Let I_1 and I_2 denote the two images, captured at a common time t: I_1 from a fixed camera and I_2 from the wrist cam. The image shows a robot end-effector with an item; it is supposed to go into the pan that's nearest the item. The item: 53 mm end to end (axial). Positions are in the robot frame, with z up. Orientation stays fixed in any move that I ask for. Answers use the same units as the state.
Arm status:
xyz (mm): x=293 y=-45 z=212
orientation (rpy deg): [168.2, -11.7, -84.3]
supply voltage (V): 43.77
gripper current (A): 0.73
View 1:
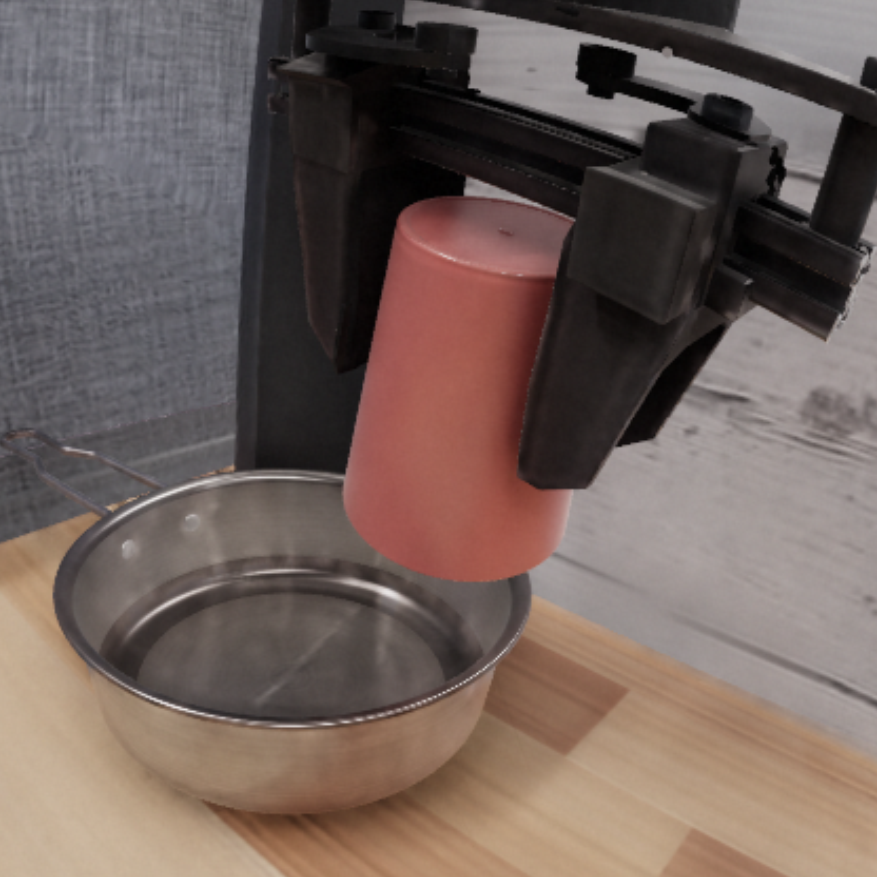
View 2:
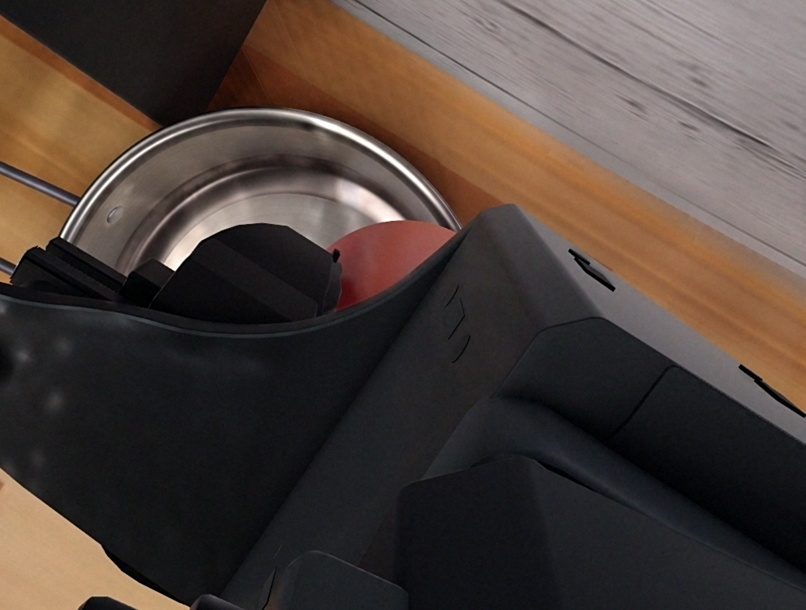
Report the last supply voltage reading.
43.77 V
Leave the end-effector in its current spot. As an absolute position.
x=293 y=-45 z=212
